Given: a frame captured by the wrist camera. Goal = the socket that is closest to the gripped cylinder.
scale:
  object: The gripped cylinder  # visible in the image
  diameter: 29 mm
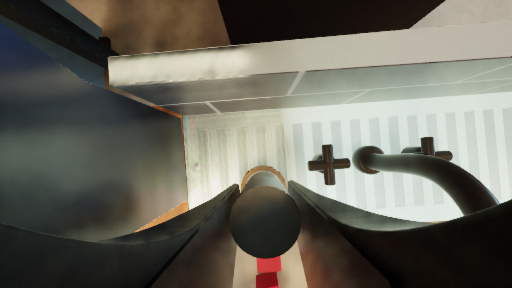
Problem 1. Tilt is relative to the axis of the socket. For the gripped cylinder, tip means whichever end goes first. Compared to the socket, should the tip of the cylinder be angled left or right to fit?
Left.
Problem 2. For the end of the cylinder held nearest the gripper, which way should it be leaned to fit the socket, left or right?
right
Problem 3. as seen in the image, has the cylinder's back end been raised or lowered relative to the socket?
it's been raised.
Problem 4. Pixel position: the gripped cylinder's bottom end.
[264, 188]
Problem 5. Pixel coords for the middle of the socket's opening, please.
[263, 189]
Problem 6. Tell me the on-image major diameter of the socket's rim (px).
38 px
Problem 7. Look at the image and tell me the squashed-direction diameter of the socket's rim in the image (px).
37 px
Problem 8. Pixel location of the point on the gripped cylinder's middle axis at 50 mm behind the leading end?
[264, 201]
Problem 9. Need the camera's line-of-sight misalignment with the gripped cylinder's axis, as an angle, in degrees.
8 degrees
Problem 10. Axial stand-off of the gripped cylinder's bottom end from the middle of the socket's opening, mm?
Hard to tell from nearly end-on: roughly 5 to 24 mm. A look from the side would help.
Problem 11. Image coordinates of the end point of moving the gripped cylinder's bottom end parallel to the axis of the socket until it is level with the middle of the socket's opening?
[263, 186]
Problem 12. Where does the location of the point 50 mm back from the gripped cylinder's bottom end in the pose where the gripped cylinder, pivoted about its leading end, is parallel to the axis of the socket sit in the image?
[267, 205]
